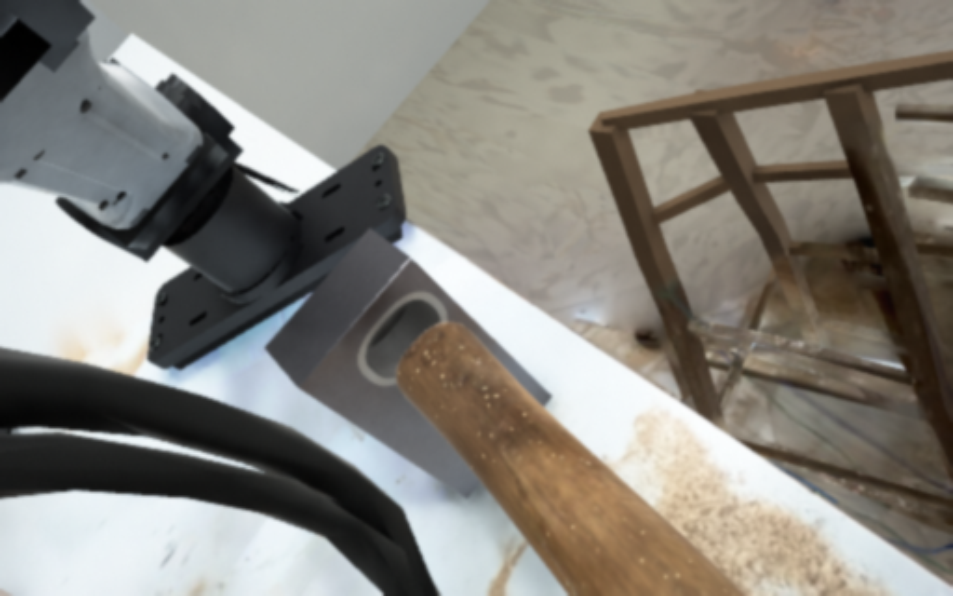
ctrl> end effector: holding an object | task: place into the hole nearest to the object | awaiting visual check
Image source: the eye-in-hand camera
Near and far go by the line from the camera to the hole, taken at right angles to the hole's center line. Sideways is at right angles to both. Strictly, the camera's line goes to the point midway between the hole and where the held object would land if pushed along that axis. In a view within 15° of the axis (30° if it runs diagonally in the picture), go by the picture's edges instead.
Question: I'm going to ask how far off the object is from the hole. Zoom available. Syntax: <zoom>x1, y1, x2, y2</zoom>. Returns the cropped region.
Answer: <zoom>200, 106, 690, 596</zoom>
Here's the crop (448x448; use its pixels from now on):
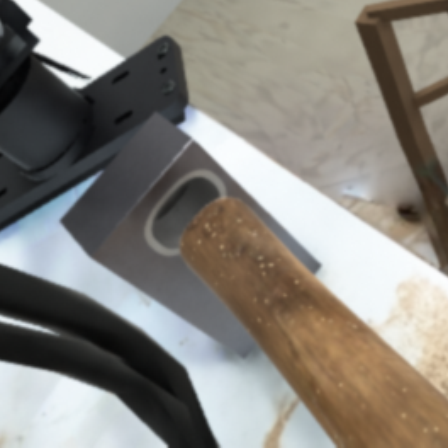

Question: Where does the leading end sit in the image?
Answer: [210, 227]

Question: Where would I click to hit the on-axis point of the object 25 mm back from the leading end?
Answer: [239, 259]

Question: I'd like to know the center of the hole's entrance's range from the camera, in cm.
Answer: 28.7 cm

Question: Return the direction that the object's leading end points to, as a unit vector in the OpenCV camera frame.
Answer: [-0.45, -0.38, 0.81]

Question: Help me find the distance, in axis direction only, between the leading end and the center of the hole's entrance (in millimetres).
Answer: 17

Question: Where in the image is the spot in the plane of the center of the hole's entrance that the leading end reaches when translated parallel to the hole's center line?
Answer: [187, 207]

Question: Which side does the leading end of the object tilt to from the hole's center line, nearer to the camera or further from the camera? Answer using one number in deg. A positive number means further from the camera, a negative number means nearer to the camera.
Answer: 8

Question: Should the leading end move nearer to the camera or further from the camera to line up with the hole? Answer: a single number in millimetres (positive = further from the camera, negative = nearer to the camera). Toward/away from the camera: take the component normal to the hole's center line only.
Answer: 2

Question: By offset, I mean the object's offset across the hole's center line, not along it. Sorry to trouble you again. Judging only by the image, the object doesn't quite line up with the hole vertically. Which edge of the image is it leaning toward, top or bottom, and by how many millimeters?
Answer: Top, 2 mm

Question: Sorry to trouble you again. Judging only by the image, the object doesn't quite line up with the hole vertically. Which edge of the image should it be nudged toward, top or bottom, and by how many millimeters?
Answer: Bottom, 2 mm
